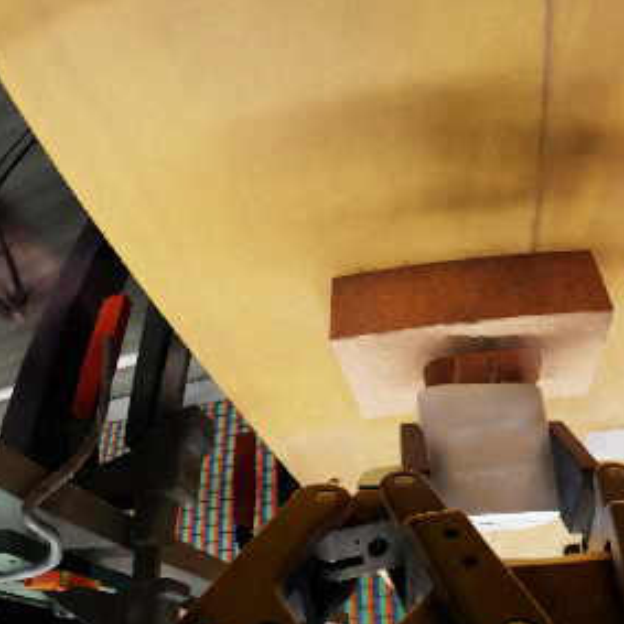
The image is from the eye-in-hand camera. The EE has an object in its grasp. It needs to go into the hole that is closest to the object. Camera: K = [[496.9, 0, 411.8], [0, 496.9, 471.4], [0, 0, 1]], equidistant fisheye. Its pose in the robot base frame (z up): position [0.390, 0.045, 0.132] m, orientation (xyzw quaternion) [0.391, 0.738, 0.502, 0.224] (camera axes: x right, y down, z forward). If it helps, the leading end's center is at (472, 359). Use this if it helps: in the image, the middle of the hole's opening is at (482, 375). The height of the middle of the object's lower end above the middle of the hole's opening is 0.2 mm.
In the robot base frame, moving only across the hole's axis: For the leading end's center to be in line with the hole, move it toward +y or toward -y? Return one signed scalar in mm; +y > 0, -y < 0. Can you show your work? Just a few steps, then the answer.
Move to the right ≈ 2.7 mm, along [-0.75, 0.67, 0.00]
Move away from the viewer ≈ 11.2 mm, along [0.67, 0.75, 0.00]
y: 2.7 × 0.67 + 11.2 × 0.75 = 10.2 mm
Answer: 10.2

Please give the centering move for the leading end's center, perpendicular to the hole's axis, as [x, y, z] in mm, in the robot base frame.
[5.5, 10.2, 0.0]

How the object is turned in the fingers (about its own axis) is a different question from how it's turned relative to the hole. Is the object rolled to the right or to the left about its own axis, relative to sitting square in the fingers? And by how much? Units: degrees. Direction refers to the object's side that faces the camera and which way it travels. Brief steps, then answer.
Across its leading end, its midline runs from (452, 359) to (492, 359)
Square in the fingers, that would run from (452, 360) to (492, 359)
So it's rolled about 0°
Answer: 0°

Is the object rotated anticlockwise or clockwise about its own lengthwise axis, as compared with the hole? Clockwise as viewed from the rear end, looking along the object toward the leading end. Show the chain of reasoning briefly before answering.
Across its leading end, its midline runs from (452, 359) to (492, 359)
Matched to the hole, that would run from (452, 361) to (492, 357)
So it's rolled about 9° clockwise
Answer: Clockwise

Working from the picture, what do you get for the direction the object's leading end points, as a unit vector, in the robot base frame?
[-0.10, -0.07, -0.99]

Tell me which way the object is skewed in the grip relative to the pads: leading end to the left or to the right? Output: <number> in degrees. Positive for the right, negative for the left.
-1

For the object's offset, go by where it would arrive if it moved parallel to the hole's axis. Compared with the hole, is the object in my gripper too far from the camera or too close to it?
It's too close to the camera.

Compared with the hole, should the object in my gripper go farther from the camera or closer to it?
It should go farther from the camera.

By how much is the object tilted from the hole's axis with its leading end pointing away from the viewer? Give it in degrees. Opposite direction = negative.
-7

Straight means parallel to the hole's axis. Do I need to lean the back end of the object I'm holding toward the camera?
Yes.

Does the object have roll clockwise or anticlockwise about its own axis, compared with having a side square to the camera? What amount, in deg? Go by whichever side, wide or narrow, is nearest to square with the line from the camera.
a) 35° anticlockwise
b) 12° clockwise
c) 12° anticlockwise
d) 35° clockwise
b
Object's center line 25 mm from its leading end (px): (480, 425)
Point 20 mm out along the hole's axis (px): (490, 422)
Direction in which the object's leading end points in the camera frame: [-0.06, -0.96, 0.28]
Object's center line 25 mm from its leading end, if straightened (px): (482, 421)
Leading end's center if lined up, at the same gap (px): (482, 375)
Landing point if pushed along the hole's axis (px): (472, 359)
